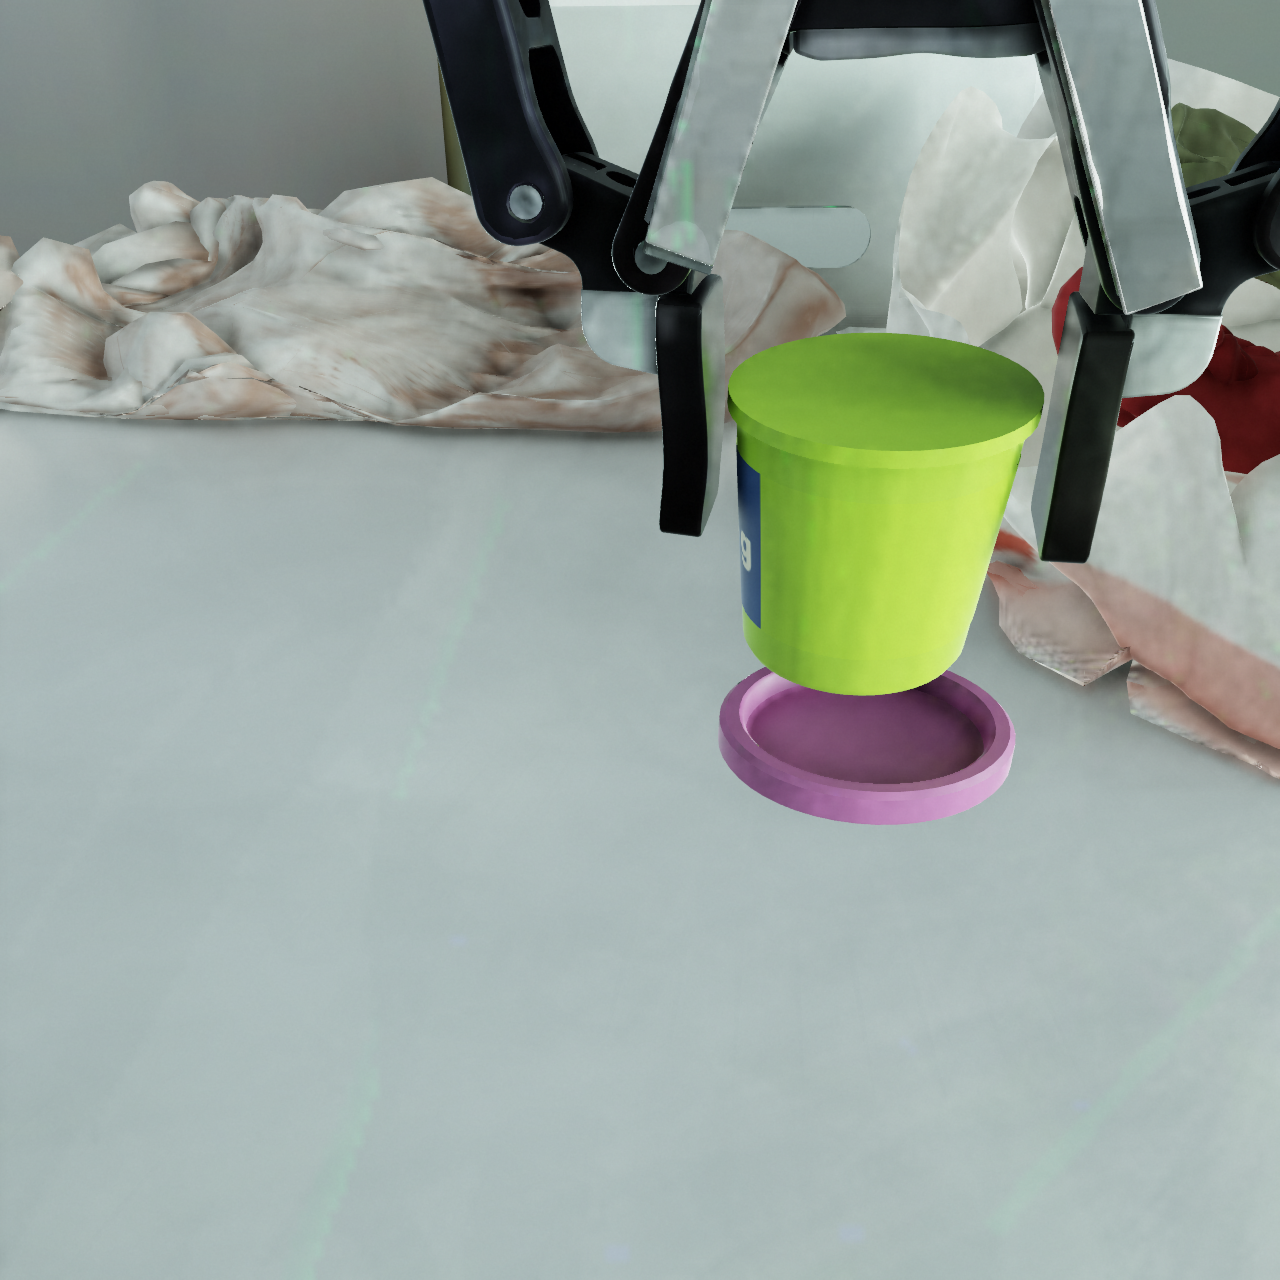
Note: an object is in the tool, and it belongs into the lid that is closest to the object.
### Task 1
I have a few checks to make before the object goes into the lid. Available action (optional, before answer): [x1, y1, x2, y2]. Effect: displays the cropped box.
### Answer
[500, 280, 1070, 850]
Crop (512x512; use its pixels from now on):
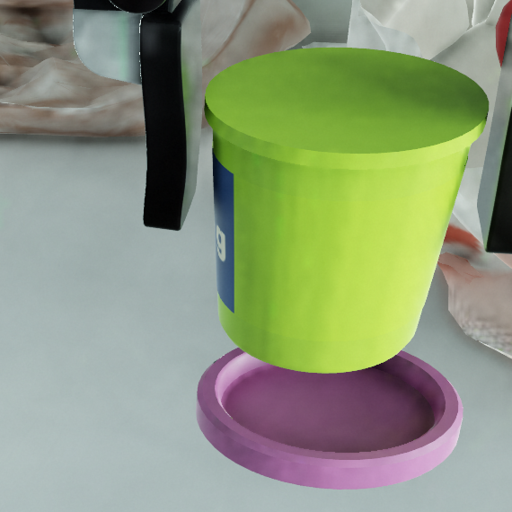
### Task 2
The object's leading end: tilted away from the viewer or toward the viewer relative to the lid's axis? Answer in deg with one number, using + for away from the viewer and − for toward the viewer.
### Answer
6.3
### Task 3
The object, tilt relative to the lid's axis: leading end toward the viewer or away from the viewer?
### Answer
away
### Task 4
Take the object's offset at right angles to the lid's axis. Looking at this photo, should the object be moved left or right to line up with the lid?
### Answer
It should be moved right.
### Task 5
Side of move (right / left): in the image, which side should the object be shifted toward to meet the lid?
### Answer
Right
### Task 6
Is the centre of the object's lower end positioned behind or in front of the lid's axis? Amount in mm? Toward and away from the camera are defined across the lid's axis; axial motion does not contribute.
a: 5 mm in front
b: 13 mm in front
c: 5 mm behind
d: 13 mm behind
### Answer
c
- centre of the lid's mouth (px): (328, 391)
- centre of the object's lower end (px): (316, 320)
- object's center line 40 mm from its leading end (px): (331, 130)
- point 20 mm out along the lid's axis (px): (336, 300)
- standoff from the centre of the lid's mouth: 13 mm
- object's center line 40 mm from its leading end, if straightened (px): (332, 120)
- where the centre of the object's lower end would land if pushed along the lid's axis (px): (311, 378)
